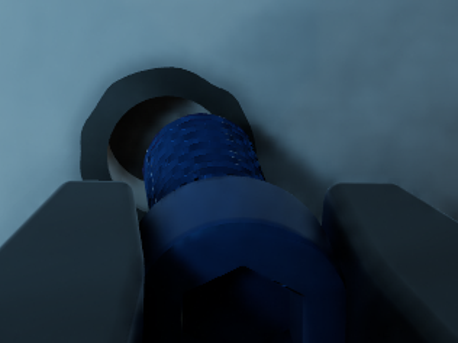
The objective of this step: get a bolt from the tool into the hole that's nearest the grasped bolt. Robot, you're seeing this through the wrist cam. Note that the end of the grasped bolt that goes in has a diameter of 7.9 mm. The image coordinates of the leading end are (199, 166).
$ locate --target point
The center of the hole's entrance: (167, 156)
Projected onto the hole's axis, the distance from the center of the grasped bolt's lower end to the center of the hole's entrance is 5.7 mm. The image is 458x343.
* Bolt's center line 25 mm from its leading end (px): (236, 309)
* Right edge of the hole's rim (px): (229, 156)
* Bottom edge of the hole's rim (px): (167, 216)
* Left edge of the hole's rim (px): (106, 155)
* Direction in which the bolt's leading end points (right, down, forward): [0.01, -0.14, 0.99]
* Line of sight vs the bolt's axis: 19°
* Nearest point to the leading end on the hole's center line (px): (170, 174)
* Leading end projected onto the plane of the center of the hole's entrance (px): (195, 148)
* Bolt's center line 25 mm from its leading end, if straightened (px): (222, 266)

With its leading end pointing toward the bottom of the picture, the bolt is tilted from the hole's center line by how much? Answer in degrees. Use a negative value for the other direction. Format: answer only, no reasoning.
-6

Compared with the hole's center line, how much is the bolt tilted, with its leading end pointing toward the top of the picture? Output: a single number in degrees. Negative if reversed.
+6

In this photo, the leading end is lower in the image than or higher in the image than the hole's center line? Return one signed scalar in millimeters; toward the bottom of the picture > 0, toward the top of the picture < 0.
-0.6

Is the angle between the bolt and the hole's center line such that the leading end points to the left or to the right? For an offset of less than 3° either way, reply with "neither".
neither

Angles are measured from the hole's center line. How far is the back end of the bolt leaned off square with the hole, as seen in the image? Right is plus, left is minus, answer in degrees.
2°
